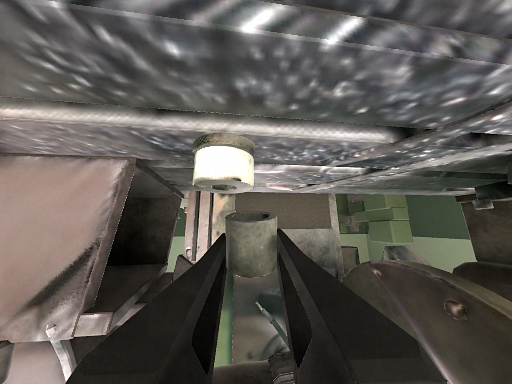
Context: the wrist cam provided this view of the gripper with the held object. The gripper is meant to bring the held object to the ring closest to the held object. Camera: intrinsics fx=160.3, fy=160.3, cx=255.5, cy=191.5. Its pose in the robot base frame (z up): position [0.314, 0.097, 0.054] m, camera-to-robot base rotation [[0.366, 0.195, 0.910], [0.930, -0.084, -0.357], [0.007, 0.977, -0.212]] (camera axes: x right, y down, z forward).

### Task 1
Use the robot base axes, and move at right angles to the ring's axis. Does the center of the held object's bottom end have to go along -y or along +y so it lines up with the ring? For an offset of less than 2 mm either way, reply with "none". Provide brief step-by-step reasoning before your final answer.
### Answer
Move right ≈ -18.4 mm, along [0.47, 0.88, 0.00]
Move to the far side ≈ 1.1 mm, along [0.88, -0.47, 0.00]
y: -18.4 × 0.88 + 1.1 × -0.47 = -16.7 mm
=> -y
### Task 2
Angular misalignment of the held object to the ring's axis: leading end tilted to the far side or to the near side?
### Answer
Near side
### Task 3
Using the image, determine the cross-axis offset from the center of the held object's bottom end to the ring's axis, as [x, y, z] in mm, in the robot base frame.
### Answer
[-7.7, -16.7, 0.0]
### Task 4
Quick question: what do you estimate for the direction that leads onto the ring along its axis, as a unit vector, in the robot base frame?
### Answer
[0.00, 0.00, -1.00]
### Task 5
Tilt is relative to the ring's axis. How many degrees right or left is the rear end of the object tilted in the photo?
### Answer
2° right.
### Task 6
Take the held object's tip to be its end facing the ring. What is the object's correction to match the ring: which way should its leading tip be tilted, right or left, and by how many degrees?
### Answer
Right, 2 degrees
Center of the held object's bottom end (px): (251, 215)
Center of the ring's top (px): (224, 187)
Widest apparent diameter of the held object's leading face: 52 px
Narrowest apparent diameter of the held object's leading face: 11 px
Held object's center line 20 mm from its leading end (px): (251, 244)
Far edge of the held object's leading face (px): (249, 210)
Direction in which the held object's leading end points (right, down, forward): [-0.01, -1.00, -0.07]
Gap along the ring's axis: 18.7 mm
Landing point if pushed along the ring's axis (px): (251, 187)
